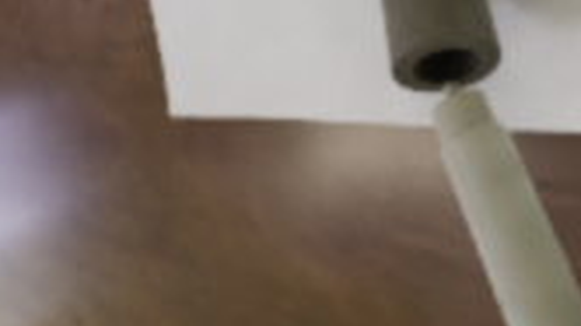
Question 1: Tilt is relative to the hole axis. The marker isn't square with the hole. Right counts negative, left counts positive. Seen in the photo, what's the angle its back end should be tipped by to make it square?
11°
